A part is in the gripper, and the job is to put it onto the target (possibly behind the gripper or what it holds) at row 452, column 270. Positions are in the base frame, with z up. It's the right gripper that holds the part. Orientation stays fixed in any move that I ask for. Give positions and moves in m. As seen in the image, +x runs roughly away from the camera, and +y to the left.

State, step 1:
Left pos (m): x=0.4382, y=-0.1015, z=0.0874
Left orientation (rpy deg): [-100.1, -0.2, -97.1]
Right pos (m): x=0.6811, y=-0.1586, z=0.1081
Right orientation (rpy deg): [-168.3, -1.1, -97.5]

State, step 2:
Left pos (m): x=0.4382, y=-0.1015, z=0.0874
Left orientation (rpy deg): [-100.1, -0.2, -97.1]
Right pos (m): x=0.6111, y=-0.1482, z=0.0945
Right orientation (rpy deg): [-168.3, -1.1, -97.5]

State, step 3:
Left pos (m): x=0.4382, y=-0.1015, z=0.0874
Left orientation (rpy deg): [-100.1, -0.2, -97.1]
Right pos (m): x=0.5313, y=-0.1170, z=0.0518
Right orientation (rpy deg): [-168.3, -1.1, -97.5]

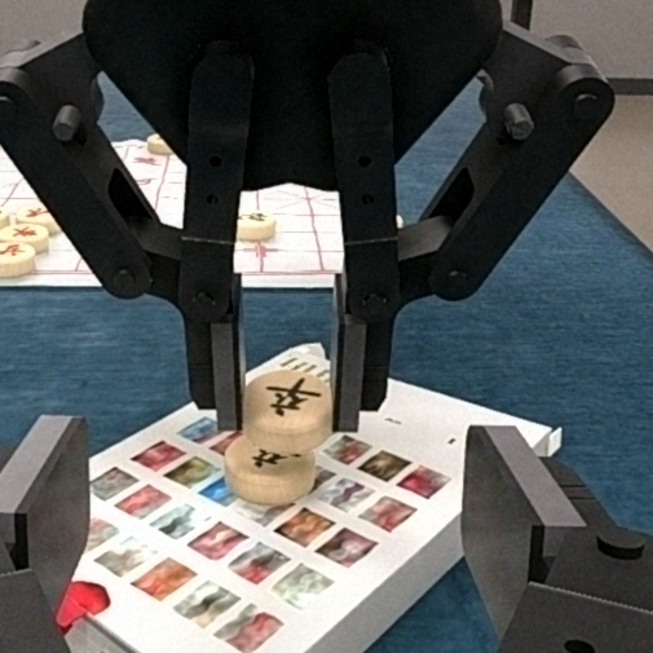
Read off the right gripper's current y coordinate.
-0.1170
